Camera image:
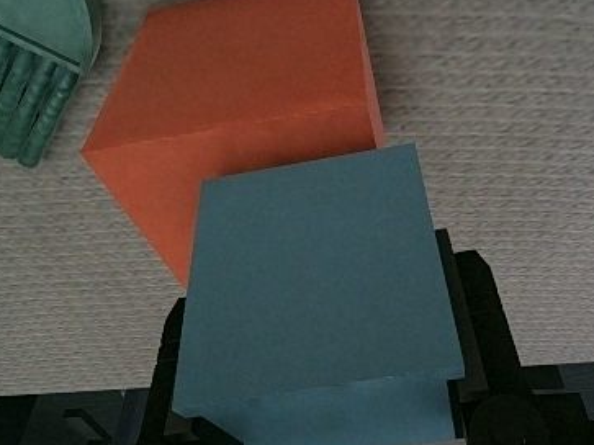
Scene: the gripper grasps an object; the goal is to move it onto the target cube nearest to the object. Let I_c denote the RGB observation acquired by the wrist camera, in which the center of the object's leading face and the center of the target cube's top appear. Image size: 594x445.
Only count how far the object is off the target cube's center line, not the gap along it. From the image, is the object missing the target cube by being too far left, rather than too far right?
No

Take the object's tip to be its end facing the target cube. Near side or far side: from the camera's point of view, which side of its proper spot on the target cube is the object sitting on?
Near side

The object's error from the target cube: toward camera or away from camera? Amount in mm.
Toward camera, 7.3 mm.

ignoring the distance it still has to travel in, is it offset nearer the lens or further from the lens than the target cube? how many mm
nearer the lens, 7.3 mm

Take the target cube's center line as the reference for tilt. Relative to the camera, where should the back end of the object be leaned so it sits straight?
Toward the camera

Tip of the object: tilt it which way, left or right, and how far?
2.5° to the right
